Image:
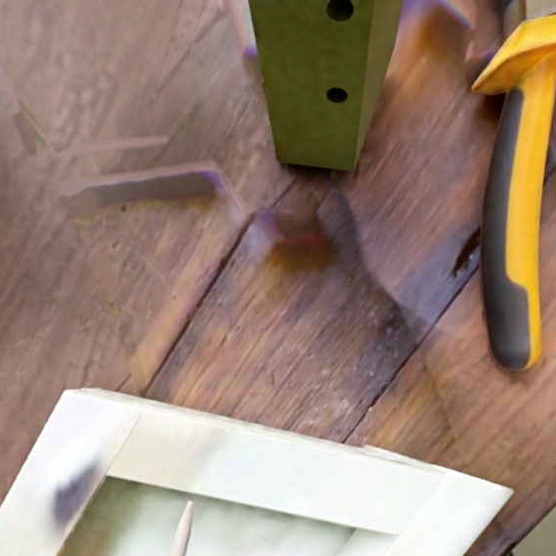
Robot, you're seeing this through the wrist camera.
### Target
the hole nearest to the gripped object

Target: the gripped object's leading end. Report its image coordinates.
(191,501)
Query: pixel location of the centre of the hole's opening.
(340,9)
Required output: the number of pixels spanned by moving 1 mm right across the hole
3.5
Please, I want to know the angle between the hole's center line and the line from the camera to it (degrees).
55
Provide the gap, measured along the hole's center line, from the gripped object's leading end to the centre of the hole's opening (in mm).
150.9
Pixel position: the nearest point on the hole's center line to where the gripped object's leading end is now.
(195,503)
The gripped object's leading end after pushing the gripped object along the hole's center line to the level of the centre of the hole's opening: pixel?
(333,8)
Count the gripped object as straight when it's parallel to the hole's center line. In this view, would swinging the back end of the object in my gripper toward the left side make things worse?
No
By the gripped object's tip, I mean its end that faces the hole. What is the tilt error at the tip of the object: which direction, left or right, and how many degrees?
Left, 3°
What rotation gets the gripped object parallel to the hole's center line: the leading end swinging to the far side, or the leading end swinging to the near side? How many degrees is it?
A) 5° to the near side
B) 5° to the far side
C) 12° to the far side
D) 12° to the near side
D
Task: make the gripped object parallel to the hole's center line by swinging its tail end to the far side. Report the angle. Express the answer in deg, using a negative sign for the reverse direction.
12
